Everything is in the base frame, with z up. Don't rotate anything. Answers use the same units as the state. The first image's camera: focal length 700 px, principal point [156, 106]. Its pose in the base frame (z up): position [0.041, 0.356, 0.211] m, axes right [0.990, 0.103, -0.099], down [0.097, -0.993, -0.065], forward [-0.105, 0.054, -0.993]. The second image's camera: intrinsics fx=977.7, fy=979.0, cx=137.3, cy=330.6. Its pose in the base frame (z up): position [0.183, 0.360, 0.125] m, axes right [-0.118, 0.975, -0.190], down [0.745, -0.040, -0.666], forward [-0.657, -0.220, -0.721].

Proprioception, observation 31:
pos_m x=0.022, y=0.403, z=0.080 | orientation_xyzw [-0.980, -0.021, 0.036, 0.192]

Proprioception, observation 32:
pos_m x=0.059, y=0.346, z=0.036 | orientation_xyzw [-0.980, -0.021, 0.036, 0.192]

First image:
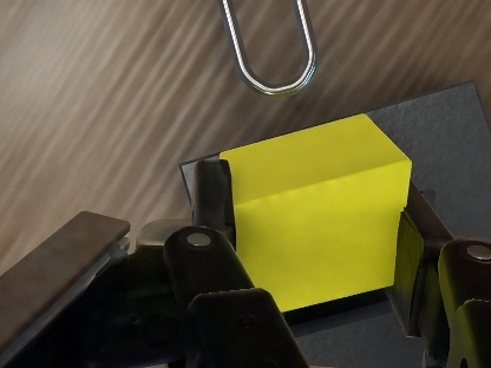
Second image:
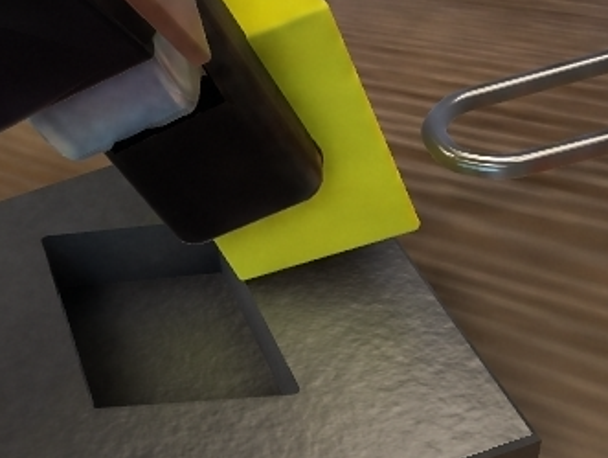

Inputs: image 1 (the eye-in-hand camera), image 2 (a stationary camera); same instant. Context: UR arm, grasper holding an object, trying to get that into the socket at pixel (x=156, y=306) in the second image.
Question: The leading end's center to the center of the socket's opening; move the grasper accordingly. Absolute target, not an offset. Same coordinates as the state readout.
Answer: x=0.080, y=0.326, z=0.031
